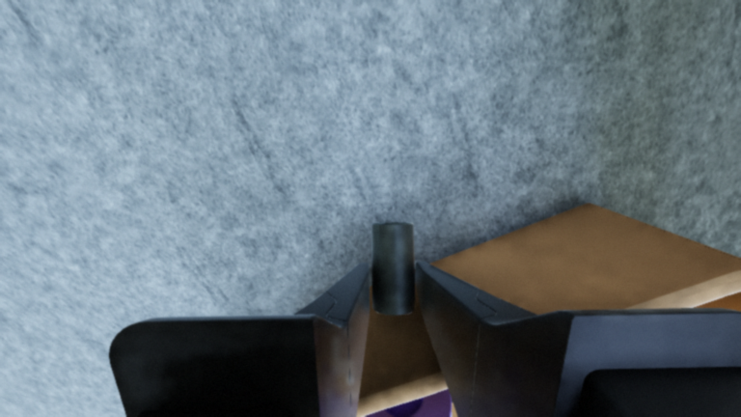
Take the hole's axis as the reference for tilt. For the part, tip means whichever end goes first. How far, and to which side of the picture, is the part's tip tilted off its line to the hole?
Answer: 5° to the left
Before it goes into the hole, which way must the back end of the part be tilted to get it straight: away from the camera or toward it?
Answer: The back end must be tilted 22° toward the camera.
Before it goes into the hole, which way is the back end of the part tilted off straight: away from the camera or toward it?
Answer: The back end is tilted 22° away from the camera.
